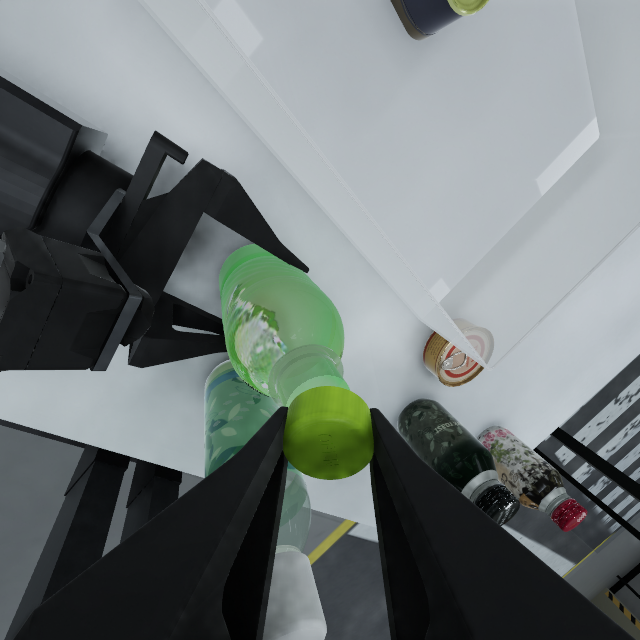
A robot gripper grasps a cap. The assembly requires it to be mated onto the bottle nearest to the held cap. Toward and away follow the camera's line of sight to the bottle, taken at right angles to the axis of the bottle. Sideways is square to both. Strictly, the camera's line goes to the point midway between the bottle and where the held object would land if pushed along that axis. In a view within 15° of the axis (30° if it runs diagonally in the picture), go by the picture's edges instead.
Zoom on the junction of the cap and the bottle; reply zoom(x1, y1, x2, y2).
zoom(280, 350, 420, 490)
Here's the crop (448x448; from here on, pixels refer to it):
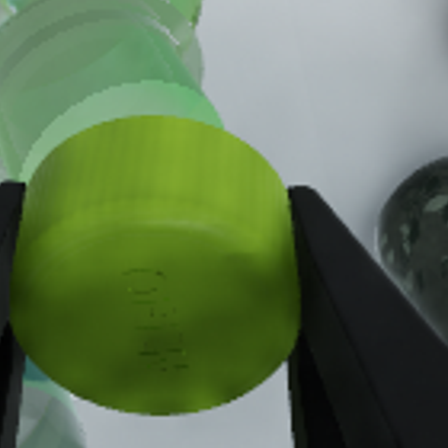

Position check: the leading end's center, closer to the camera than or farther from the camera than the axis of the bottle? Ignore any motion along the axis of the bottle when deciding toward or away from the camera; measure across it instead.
Farther

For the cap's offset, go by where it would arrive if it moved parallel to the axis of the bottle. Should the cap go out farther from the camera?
No

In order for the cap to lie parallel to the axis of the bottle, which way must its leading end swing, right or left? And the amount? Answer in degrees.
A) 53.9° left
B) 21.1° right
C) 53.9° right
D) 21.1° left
D
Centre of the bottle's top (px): (126, 173)
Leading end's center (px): (156, 222)
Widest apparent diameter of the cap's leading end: 269 px
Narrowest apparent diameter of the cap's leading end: 200 px
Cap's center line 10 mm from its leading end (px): (154, 294)
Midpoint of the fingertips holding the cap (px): (156, 226)
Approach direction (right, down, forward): [-0.33, -0.41, 0.85]
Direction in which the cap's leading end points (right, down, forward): [0.05, -0.44, 0.89]
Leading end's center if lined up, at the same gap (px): (144, 209)
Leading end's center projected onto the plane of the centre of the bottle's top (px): (138, 186)
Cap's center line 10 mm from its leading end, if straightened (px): (191, 290)
